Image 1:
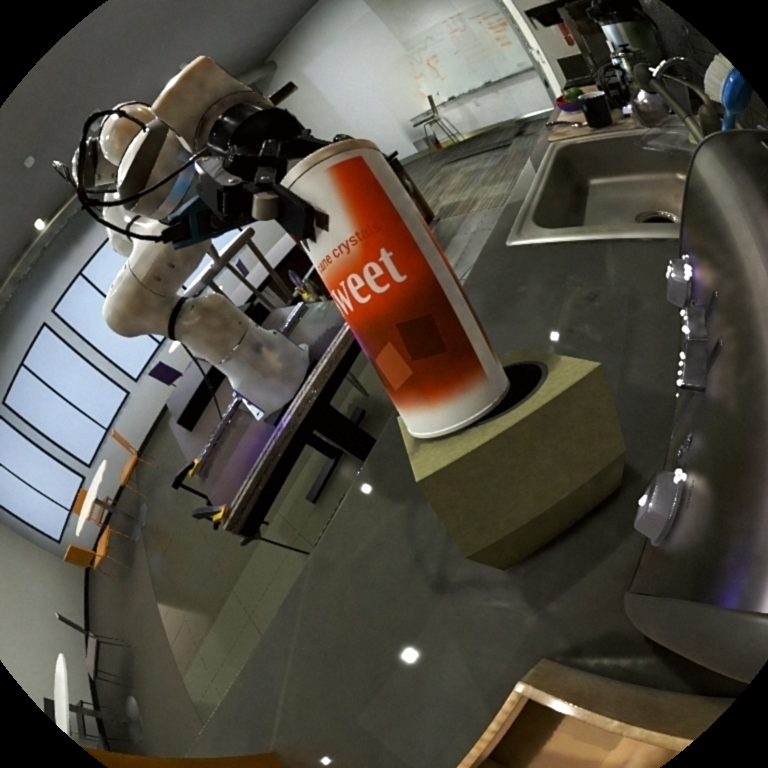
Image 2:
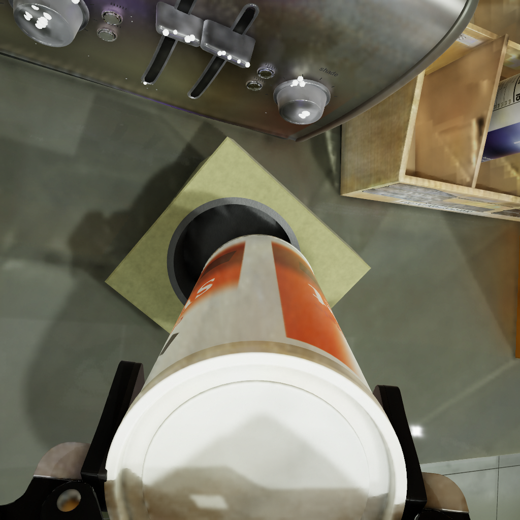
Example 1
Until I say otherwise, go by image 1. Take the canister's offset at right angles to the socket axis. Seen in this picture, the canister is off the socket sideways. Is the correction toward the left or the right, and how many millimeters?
Toward the right, 22.9 mm
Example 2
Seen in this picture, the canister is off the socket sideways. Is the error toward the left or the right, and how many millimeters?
Toward the left, 22.9 mm
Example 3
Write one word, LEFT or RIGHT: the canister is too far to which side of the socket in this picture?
LEFT
